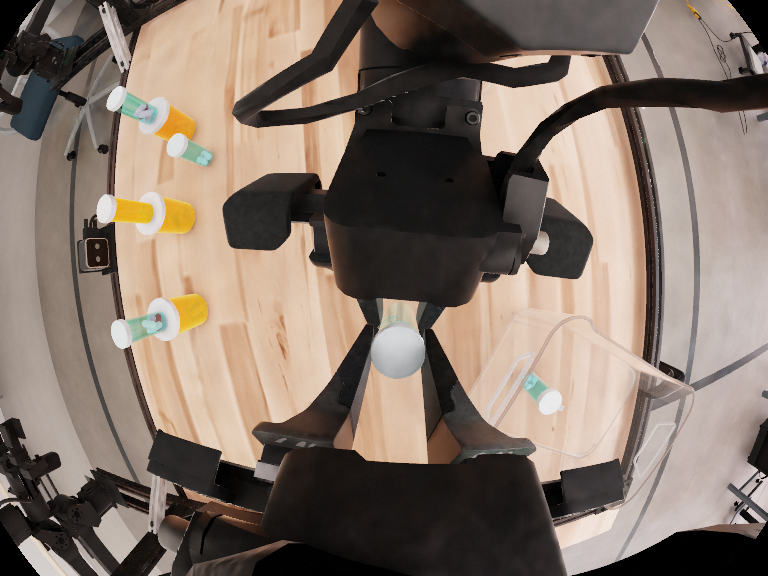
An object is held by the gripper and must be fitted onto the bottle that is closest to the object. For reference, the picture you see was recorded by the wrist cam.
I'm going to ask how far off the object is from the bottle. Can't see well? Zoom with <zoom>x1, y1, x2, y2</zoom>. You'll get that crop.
<zoom>340, 300, 440, 400</zoom>
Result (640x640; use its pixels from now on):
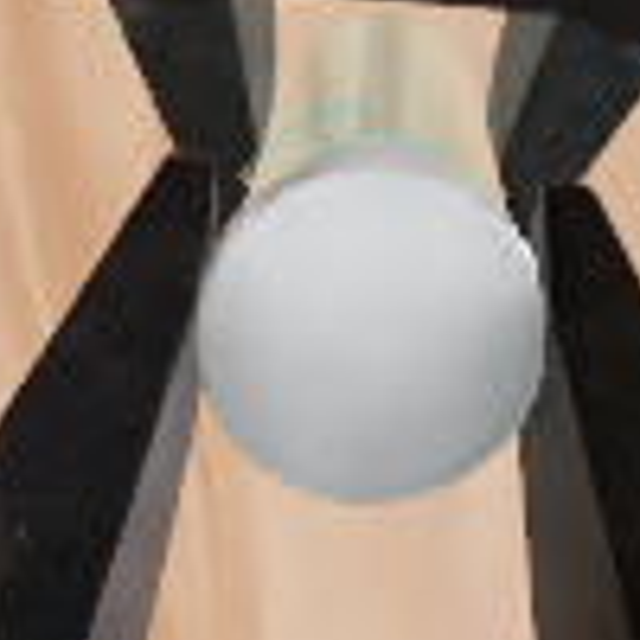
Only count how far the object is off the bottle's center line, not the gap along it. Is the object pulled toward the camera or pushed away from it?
pushed
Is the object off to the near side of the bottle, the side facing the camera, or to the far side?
far
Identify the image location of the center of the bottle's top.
(374, 267)
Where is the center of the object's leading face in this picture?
(370, 318)
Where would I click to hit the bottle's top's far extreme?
(373, 401)
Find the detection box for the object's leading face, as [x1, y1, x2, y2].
[198, 149, 542, 479]
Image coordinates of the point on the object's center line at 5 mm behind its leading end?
(371, 335)
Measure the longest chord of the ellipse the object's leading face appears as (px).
344
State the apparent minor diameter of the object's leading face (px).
328
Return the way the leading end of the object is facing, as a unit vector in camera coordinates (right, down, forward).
[0.03, -0.06, 1.00]
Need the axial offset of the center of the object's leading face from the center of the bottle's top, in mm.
8.5
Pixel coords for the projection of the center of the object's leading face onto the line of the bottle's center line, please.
(374, 298)
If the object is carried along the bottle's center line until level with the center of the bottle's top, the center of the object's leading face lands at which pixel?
(370, 286)
